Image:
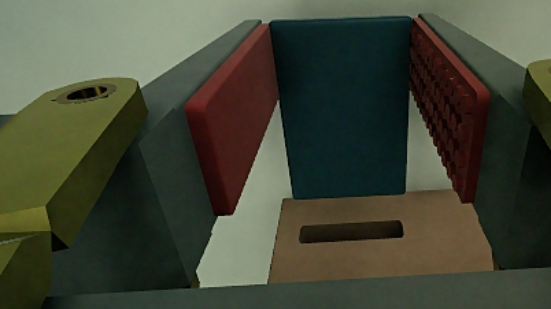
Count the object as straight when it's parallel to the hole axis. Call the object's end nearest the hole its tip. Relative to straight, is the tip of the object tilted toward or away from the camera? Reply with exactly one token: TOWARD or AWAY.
TOWARD
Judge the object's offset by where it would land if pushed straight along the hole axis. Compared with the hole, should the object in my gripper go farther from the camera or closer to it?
It should go farther from the camera.
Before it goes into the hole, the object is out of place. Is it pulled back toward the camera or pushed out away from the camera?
Pulled back
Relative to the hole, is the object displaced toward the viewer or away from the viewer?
Toward the viewer
